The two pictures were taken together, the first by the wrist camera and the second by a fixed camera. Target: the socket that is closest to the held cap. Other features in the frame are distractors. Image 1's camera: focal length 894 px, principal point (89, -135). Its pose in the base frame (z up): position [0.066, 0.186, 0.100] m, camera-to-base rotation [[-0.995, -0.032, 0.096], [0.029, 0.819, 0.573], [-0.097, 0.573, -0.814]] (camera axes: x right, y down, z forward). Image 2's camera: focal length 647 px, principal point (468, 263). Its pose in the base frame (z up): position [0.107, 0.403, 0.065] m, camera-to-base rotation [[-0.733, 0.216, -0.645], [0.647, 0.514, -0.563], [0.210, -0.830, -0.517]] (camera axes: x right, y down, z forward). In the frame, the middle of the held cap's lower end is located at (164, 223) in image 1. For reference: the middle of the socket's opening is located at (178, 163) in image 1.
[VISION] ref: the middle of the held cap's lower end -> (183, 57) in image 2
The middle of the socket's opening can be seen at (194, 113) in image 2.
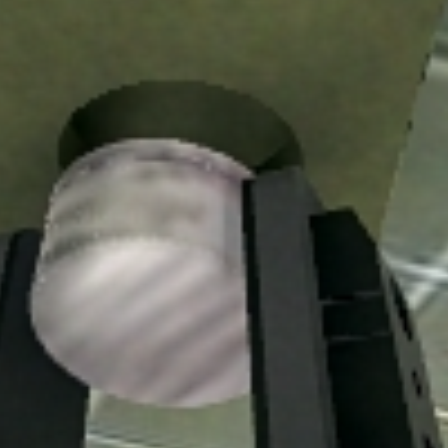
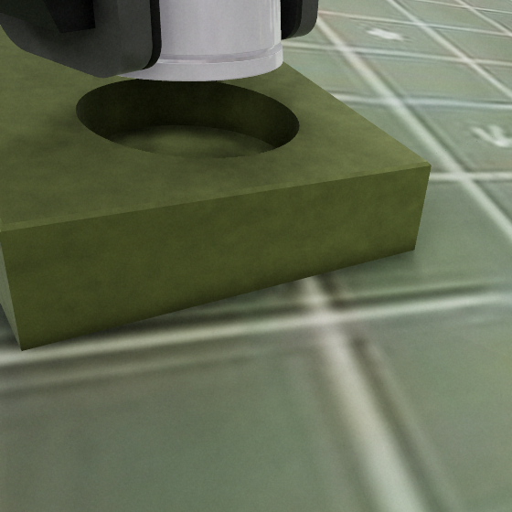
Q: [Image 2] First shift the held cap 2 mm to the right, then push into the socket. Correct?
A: Not yet. Tilt the held cap's tail end 5 degrees to the right and 5 degrees nearer to the camera, pivoting on its leading end. Then make that move, and slide it straight in.
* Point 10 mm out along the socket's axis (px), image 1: (177, 226)
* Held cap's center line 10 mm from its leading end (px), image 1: (159, 289)
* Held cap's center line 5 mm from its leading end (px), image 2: (180, 25)
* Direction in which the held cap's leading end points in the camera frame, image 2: [-0.10, 0.87, 0.48]
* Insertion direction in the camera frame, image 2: [-0.21, 0.83, 0.52]
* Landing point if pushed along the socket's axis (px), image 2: (184, 114)
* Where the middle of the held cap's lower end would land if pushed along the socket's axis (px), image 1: (166, 162)
